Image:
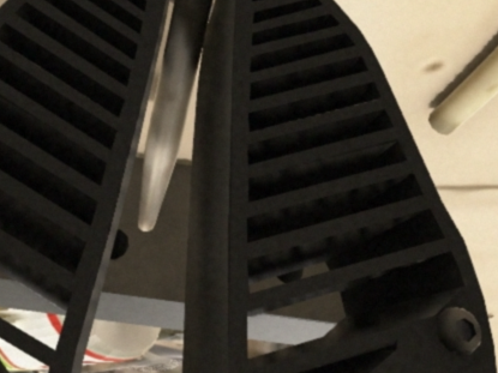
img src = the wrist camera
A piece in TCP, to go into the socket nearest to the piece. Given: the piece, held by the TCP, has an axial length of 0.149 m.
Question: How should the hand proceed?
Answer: Move the piece 7.7 mm left and 4.4 mm away from the camera. Then slide it straight in.
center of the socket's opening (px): [112, 243]
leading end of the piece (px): [146, 223]
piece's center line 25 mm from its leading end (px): [156, 176]
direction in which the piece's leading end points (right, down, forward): [-0.16, 0.54, 0.83]
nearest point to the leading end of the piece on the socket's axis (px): [117, 201]
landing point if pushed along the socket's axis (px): [137, 262]
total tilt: 0 deg
